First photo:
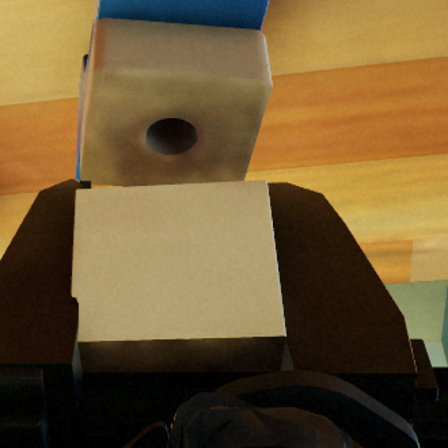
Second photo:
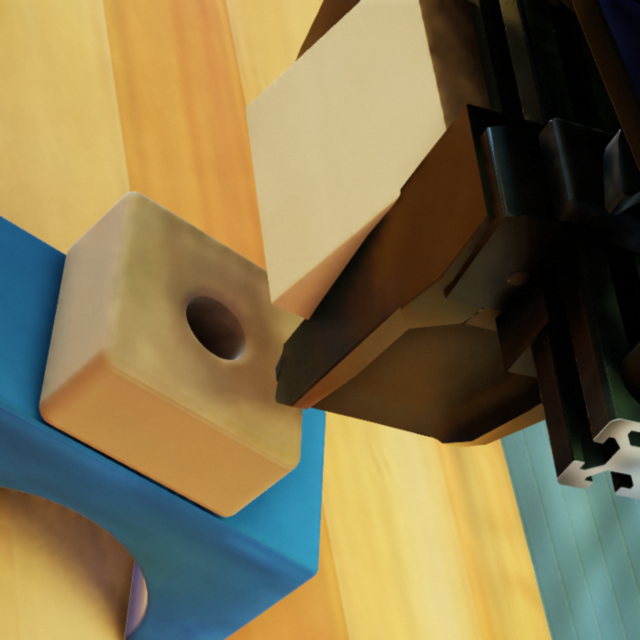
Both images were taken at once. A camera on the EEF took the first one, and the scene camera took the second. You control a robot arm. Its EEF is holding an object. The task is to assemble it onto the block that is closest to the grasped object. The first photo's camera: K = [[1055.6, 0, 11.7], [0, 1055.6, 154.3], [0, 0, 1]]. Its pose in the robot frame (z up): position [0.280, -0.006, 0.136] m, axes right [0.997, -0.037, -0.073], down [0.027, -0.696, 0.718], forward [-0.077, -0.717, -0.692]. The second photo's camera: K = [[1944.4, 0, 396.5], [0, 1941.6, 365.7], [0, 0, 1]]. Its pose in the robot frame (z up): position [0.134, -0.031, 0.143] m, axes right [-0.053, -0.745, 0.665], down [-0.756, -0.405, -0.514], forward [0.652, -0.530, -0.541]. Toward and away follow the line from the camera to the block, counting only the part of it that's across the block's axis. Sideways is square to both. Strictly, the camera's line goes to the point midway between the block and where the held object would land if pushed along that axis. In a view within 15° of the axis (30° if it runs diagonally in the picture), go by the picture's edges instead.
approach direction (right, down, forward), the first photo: [0.07, -0.72, 0.69]
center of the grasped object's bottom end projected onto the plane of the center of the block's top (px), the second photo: (243, 337)
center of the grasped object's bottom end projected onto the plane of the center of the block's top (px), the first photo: (170, 154)
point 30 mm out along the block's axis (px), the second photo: (379, 184)
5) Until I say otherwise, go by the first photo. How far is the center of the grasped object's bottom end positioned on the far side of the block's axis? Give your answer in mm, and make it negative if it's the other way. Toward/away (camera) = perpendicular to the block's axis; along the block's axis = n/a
4.3
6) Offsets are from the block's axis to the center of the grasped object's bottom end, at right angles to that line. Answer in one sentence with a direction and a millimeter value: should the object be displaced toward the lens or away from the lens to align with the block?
It should be displaced 4.3 mm toward the lens.
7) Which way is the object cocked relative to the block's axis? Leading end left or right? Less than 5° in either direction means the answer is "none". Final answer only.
none
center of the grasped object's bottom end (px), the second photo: (351, 246)
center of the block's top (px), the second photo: (216, 323)
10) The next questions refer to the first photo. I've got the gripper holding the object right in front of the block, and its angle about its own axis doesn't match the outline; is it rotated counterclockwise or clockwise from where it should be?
It's rotated 11° counterclockwise from where it should be.
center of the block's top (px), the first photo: (171, 137)
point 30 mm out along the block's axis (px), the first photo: (177, 273)
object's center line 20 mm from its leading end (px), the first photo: (178, 344)
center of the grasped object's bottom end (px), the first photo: (174, 242)
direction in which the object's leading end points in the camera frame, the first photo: [0.07, -0.72, 0.69]
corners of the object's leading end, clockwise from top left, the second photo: (244, 107), (421, 196), (459, 385), (270, 304)
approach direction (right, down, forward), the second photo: [-0.67, 0.51, 0.54]
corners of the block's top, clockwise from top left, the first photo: (93, 67), (276, 81), (241, 199), (77, 186)
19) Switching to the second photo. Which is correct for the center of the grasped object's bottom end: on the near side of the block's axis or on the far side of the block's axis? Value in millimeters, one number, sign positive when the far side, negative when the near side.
2.6
